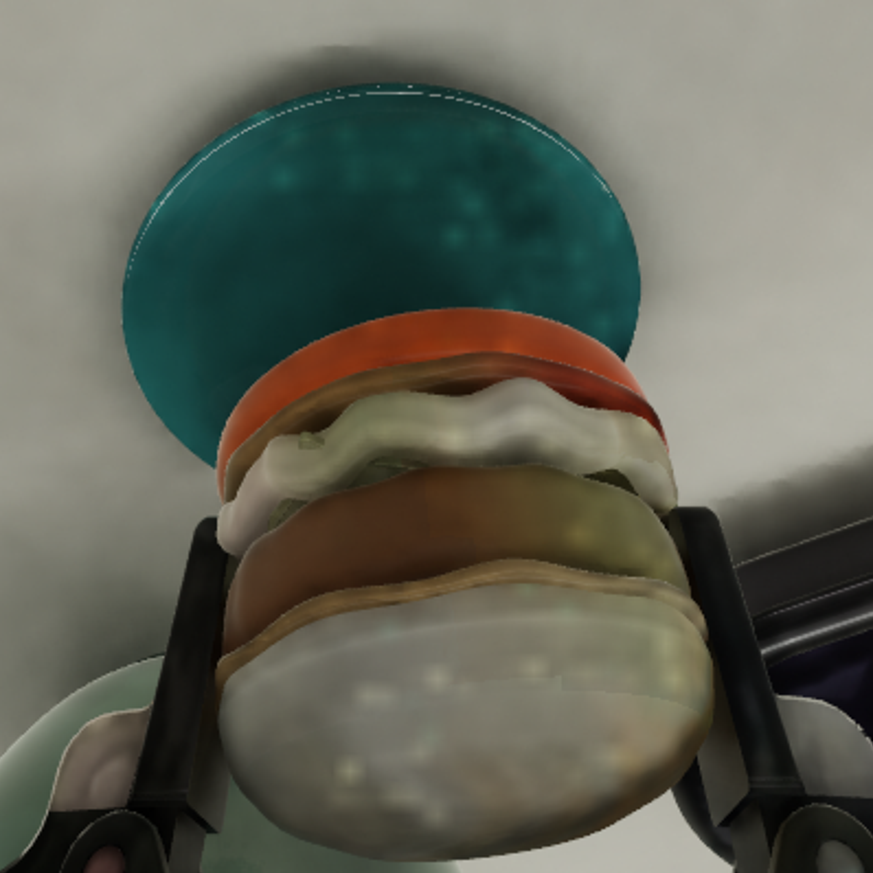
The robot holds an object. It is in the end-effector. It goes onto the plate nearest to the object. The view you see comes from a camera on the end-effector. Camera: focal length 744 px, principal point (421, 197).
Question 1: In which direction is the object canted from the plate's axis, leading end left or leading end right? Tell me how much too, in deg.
0°

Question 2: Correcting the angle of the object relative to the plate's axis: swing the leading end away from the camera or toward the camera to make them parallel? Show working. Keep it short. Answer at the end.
If it were straight, the object would be seen about 44° from end-on
It's seen about 59° from end-on
Its tail end leans 59 - 44 = 15° away from the camera, so its leading end points toward the camera
Answer: away

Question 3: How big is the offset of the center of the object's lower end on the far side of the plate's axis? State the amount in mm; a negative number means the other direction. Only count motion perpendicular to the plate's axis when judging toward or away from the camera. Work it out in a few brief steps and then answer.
Leading end at (433, 434), plate at (388, 332)
Gap along the axis ≈ 15.9 mm
Pushed straight on, it lands at (426, 378)
Its miss has a component of 49.4 px away from the camera
Scale that way ≈ 3.94 px/mm
Offset = 49.4 / 3.94 = 12.5 mm
Answer: +12.5
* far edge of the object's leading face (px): (440, 526)
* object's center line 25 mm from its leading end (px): (451, 571)
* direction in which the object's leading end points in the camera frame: [-0.10, -0.65, 0.75]
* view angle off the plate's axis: 37°
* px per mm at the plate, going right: 5.0
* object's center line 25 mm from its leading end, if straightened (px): (449, 549)
